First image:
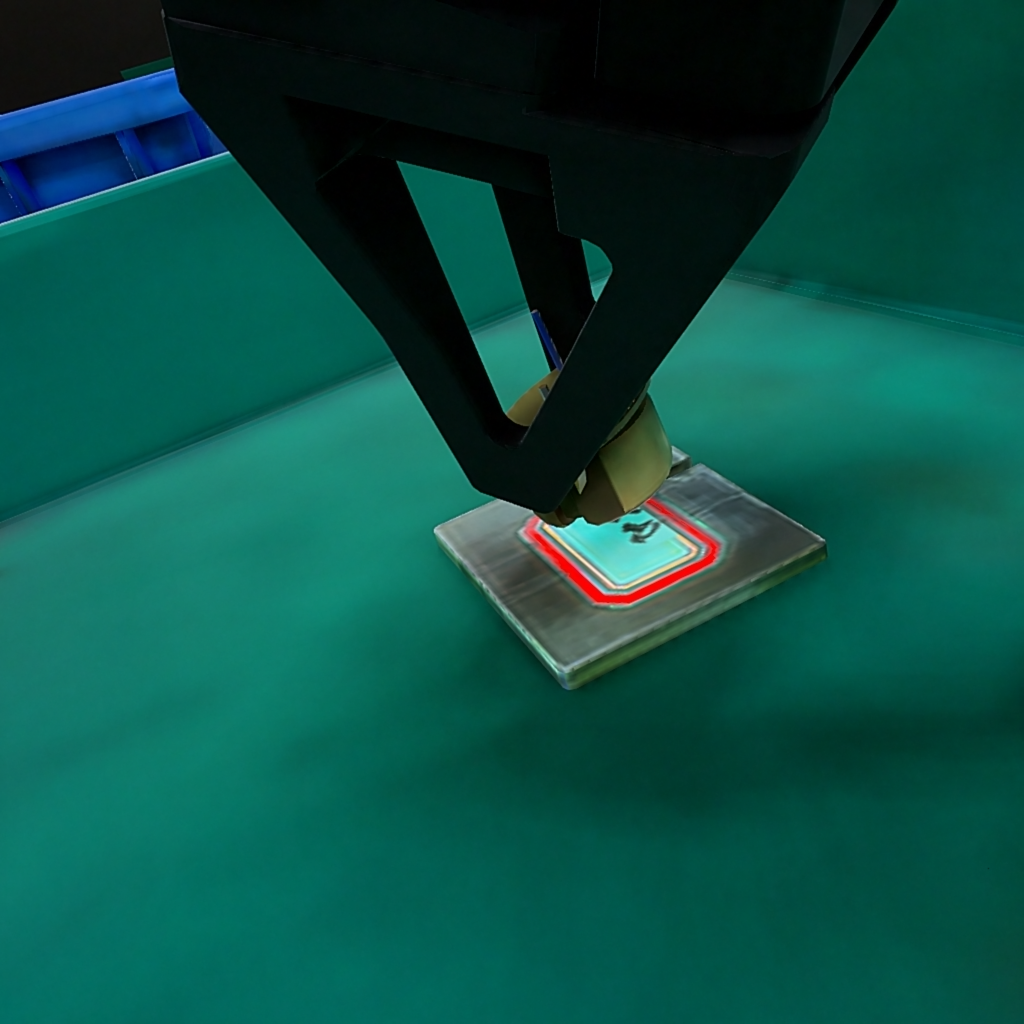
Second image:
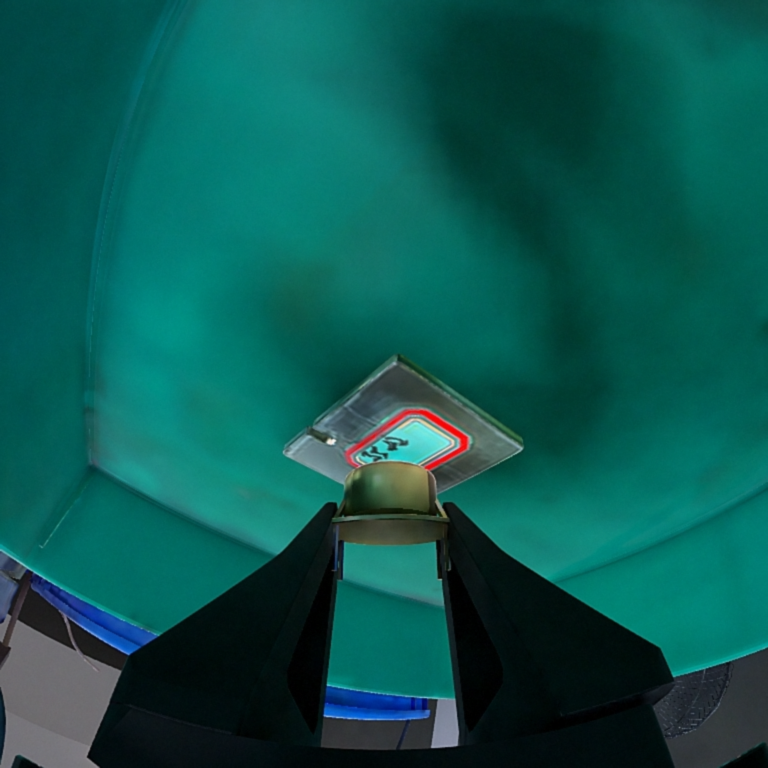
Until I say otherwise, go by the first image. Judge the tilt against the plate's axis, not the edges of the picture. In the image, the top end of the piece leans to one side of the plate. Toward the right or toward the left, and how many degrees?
Toward the left, 10°

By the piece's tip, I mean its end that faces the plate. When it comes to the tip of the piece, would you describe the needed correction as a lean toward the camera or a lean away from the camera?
Toward

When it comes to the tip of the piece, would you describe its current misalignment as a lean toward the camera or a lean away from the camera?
Away

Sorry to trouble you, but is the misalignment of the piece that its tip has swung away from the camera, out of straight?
Yes

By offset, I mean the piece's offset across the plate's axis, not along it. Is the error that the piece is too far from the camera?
Yes

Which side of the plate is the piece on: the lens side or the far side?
the far side

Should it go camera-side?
Yes.
